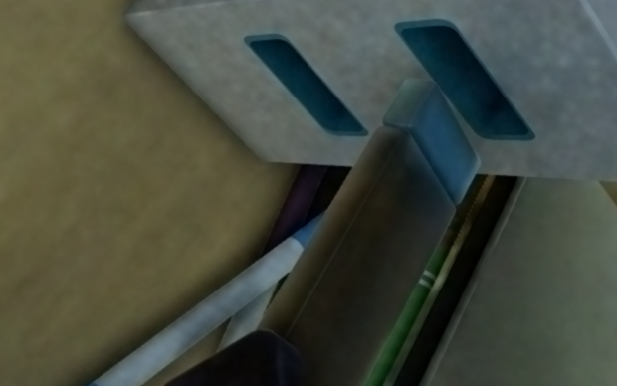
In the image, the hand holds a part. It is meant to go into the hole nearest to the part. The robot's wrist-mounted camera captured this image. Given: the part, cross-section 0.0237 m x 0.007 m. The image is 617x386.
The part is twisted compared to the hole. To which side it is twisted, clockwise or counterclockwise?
Clockwise
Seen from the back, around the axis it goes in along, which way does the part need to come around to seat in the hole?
Counterclockwise
